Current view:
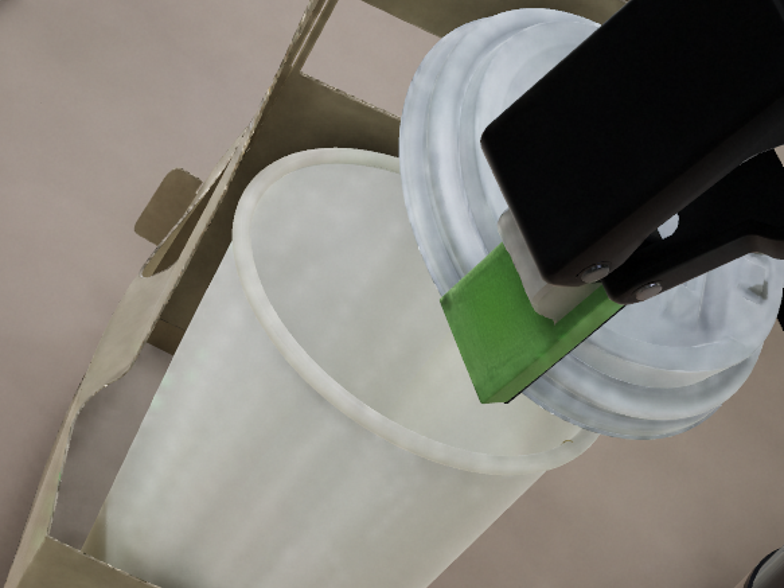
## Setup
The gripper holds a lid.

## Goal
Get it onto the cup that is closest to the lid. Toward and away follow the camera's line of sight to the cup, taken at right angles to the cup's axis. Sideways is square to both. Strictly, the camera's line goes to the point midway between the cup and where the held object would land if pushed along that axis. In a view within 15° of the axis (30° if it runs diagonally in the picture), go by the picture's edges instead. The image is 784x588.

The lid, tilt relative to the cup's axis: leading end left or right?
left
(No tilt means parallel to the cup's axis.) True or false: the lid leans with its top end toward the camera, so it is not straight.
True
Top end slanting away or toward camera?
toward
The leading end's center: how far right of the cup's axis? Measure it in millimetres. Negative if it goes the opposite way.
16
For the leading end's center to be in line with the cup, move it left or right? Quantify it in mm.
16 mm left
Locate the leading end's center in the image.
(582, 222)
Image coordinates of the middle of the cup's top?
(432, 295)
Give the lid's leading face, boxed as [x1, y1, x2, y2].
[398, 17, 748, 440]
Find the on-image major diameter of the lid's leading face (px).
463
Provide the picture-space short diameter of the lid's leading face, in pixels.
296
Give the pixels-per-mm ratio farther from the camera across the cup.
2.8
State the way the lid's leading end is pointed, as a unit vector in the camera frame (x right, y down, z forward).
[-0.55, 0.39, 0.74]
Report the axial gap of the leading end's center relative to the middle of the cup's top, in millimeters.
33
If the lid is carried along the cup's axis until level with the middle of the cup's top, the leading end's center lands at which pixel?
(500, 328)
